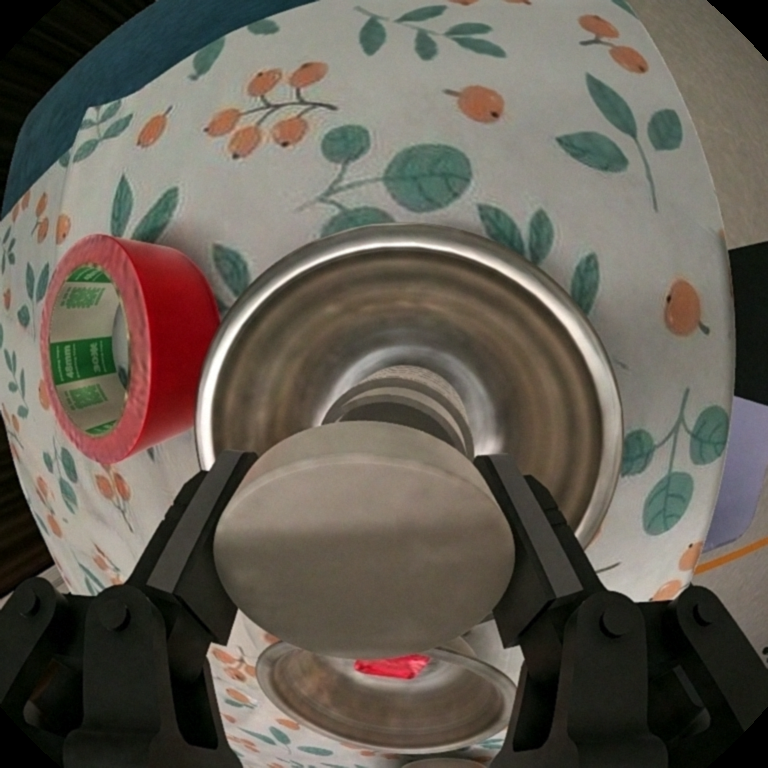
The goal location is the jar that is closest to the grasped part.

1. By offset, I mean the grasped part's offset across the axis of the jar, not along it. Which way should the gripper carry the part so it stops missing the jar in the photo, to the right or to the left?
It should carry it to the left.
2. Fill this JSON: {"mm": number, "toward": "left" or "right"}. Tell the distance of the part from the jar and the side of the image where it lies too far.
{"mm": 0.8, "toward": "right"}
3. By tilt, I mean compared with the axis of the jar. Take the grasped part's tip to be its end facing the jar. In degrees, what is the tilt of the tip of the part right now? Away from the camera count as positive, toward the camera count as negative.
-2.5°
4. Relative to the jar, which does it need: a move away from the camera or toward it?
toward
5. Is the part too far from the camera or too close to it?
Too far from the camera, by 1.7 mm.
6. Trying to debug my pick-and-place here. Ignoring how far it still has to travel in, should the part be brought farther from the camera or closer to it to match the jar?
Closer
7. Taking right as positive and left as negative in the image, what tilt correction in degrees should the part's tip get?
12.7°
